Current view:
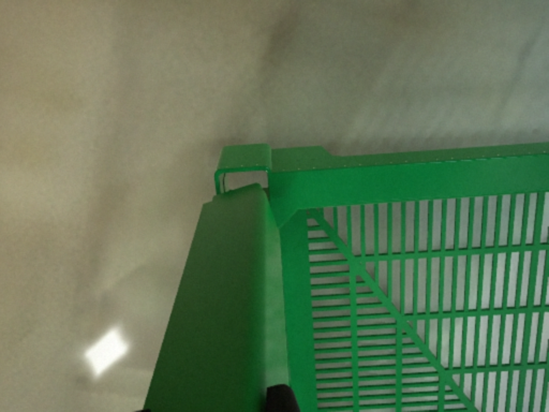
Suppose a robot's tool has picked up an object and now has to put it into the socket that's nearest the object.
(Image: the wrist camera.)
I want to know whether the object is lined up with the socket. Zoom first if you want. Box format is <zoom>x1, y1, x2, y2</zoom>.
<zoom>140, 110, 350, 320</zoom>
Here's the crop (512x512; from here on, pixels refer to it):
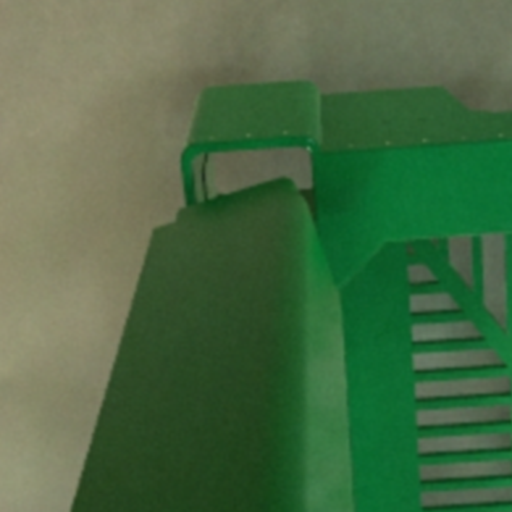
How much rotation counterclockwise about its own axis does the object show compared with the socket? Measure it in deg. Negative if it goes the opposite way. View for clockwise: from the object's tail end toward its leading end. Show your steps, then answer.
Across its leading end, its midline runs from (198, 261) to (310, 227)
Matched to the socket, that would run from (195, 248) to (313, 240)
So it's rolled about 14° counterclockwise
Answer: 14
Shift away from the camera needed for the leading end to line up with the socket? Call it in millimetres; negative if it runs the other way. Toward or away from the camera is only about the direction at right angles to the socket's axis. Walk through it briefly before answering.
Leading end at (254, 244), socket at (255, 206)
Gap along the axis ≈ 7.2 mm
Pushed straight in, it lands at (256, 223)
Its miss has a component of 17.6 px away from the camera
Scale that way ≈ 6.81 px/mm
Offset = 17.6 / 6.81 = 2.6 mm
Answer: -2.6
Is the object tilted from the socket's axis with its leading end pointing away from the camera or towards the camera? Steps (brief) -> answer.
If it were straight, the object would be seen about 23° from end-on
It's seen about 20° from end-on
Its tail end leans 23 - 20 = 3° towards the camera, so its leading end points away from the camera
Answer: away
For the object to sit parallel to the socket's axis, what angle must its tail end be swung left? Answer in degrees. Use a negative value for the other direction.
0
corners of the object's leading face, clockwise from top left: (178, 208), (291, 173), (328, 279), (217, 313)
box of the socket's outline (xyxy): [189, 145, 319, 264]
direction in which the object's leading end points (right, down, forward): [-0.01, -0.33, 0.95]
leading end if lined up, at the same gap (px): (253, 226)
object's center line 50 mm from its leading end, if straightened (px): (234, 438)
